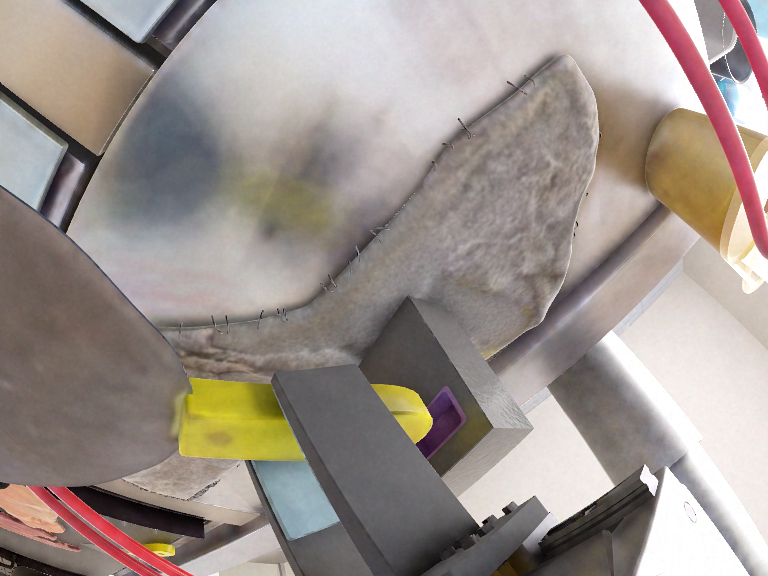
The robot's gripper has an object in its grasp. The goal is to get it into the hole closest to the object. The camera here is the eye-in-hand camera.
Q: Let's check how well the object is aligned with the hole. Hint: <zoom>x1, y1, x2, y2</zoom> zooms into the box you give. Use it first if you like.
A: <zoom>90, 106, 560, 576</zoom>
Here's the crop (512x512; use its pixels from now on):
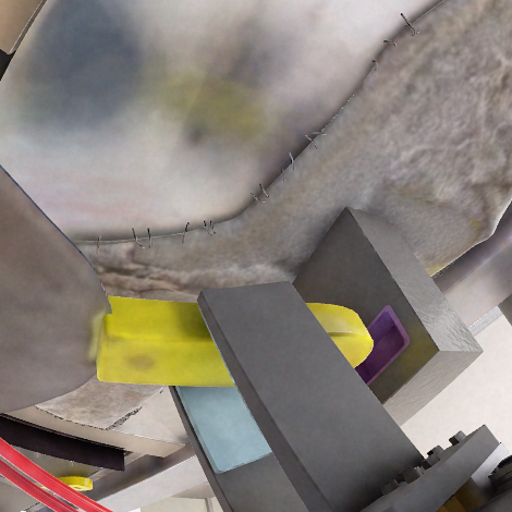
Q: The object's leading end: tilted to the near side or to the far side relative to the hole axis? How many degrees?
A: 1° to the far side
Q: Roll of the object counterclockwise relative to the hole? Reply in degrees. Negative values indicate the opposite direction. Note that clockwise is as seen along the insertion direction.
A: -1
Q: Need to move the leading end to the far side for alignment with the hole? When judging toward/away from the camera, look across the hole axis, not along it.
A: yes
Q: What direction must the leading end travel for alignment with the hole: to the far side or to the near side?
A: far side
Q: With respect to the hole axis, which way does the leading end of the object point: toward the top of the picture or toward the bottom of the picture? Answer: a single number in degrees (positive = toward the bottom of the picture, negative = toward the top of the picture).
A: -6
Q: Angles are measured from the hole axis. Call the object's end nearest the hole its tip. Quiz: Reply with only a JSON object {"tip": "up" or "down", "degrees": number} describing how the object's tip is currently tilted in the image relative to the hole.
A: {"tip": "up", "degrees": 6}
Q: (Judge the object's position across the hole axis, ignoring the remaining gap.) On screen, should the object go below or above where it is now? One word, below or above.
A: below
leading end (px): [360, 344]
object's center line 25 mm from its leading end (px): [307, 346]
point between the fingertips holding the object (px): [222, 334]
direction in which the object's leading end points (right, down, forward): [0.80, 0.19, 0.57]
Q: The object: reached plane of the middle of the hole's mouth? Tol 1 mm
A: no
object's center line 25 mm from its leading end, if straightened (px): [307, 338]
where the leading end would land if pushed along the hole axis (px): [384, 346]
